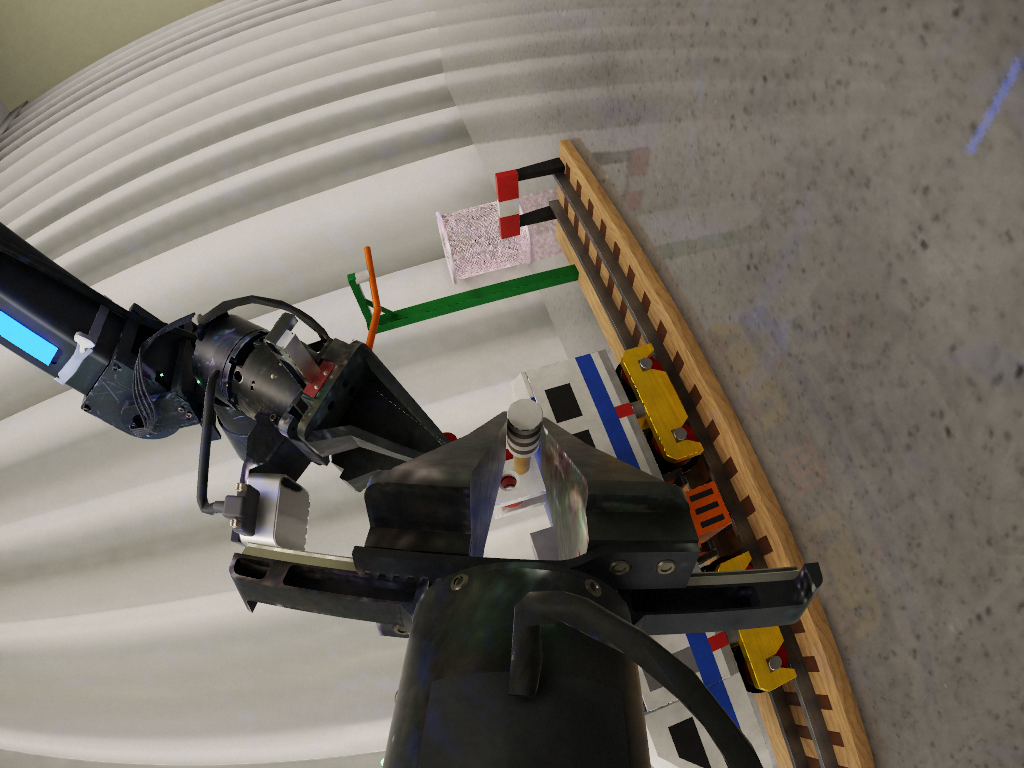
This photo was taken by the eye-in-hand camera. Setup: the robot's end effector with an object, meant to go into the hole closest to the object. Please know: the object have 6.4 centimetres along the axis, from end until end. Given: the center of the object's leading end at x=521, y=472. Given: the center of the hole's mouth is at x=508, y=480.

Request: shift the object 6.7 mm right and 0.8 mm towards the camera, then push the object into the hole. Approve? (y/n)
No. That move goes the wrong way. Shift the object 6.7 mm left and 0.8 mm towards the camera. Then slide it straight in.
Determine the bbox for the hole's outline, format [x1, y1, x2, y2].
[498, 471, 518, 489]
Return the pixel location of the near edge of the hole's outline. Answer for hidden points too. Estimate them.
x=508, y=490
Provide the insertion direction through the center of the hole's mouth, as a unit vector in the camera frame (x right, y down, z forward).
[0.02, 0.49, 0.87]
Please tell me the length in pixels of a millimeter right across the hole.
1.9
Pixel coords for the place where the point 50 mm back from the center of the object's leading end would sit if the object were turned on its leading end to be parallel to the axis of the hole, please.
x=520, y=430
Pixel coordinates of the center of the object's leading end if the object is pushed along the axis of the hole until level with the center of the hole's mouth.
x=521, y=478
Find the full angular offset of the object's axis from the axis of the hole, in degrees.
2 degrees
